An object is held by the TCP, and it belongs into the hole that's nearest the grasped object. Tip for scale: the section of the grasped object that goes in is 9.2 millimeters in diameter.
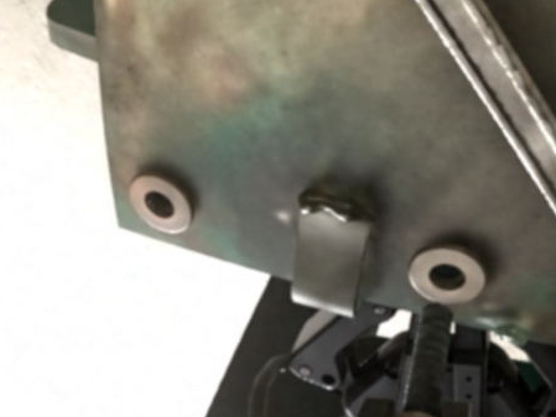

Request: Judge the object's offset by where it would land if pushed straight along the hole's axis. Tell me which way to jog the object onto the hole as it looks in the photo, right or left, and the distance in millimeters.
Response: Right, 0.6 millimeters
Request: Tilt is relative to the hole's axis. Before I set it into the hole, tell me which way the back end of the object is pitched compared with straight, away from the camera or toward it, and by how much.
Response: Toward the camera by 2°
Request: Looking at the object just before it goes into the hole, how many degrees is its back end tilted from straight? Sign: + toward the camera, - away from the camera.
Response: +2°
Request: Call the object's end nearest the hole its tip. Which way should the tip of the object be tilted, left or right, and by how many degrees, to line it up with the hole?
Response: Right, 2 degrees
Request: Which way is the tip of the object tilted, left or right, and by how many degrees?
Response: Left, 2 degrees
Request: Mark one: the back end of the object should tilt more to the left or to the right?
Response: left
